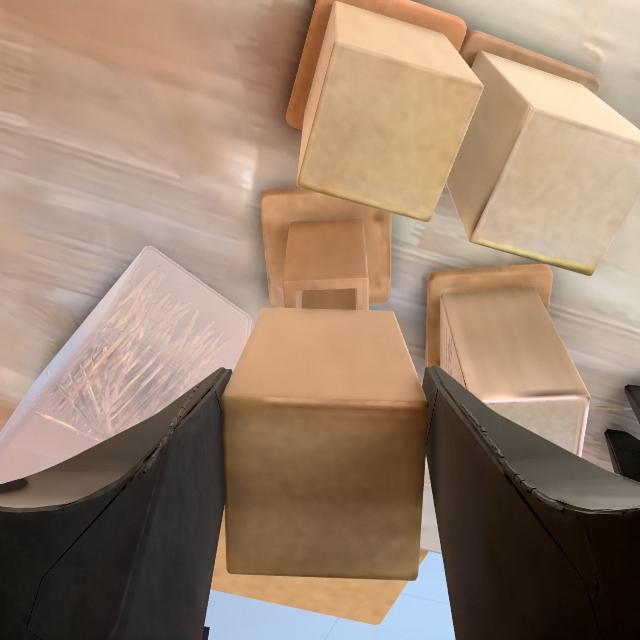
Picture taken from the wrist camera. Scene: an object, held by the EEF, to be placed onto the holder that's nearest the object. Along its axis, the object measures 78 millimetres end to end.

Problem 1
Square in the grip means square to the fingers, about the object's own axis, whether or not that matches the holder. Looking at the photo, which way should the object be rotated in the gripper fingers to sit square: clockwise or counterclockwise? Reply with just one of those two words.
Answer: counterclockwise
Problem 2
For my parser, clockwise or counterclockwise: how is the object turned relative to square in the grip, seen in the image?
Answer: clockwise
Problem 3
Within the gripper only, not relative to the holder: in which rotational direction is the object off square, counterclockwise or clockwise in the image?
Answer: Clockwise
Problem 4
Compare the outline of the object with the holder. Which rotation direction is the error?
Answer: Clockwise
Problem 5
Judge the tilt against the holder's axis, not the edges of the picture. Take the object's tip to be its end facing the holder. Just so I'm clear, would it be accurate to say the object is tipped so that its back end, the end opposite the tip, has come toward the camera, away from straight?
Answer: Yes
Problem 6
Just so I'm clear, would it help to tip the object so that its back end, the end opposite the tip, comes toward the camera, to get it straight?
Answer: No
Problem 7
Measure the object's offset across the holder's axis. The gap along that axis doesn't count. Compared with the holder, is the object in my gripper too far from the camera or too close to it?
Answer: It's too close to the camera.
